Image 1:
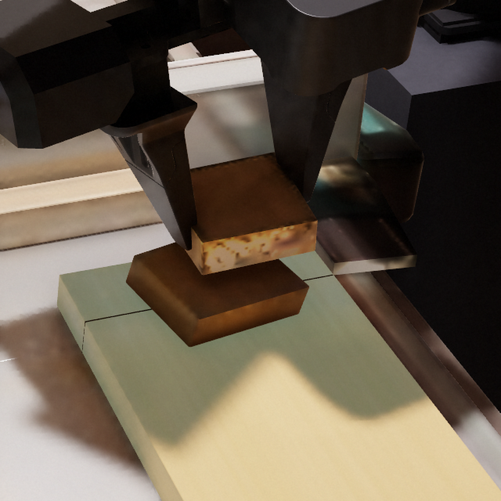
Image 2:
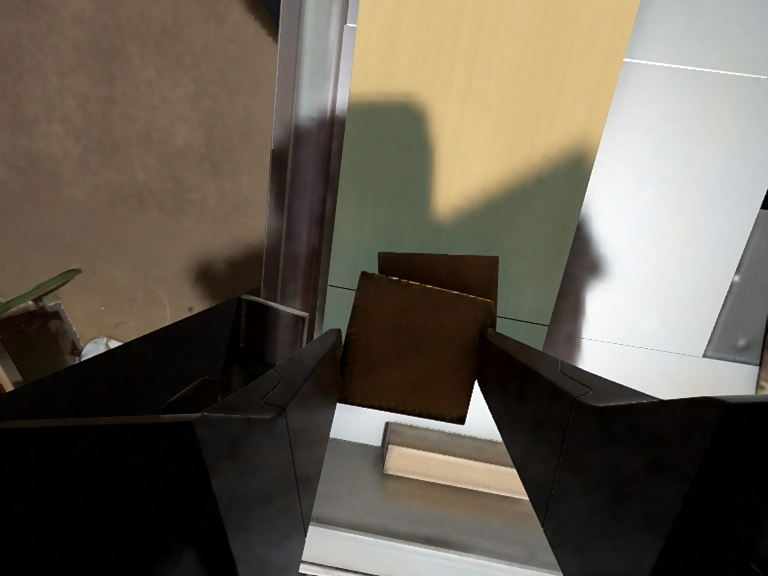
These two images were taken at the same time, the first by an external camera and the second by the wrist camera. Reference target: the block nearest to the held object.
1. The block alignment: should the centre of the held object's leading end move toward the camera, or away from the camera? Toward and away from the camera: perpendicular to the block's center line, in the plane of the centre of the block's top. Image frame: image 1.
Toward

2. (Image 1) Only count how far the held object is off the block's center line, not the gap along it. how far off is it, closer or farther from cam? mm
farther, 15.4 mm
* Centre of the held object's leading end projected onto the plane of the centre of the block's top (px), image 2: [405, 333]
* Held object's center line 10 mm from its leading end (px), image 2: [407, 351]

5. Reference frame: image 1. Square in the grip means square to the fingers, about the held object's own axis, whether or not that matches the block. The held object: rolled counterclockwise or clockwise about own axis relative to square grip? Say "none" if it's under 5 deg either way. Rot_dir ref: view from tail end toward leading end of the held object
Clockwise

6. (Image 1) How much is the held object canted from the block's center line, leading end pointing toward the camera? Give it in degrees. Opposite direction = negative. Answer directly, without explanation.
-1

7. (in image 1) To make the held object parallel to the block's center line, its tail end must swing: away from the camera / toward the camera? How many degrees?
1 deg away
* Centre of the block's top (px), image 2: [437, 309]
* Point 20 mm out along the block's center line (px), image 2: [444, 326]
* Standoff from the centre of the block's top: 7.5 mm
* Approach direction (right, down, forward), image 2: [0.07, -0.20, 0.98]
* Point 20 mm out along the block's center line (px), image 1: [225, 224]

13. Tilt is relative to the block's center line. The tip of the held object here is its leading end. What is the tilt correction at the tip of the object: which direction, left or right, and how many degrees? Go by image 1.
Left, 4°

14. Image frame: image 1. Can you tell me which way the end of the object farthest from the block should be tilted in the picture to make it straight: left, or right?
Right
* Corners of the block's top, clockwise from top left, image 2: [376, 252], [500, 248], [496, 365], [381, 365]
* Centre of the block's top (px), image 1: [221, 269]

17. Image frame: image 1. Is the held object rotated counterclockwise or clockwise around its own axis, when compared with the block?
Clockwise

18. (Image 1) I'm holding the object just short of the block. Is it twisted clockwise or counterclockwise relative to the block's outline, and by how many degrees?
Clockwise, 15 degrees.
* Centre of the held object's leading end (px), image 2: [405, 340]
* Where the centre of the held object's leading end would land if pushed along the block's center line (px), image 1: [235, 246]
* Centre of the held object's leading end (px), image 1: [237, 229]
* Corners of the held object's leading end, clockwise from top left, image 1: [155, 205], [273, 183], [317, 253], [193, 278]
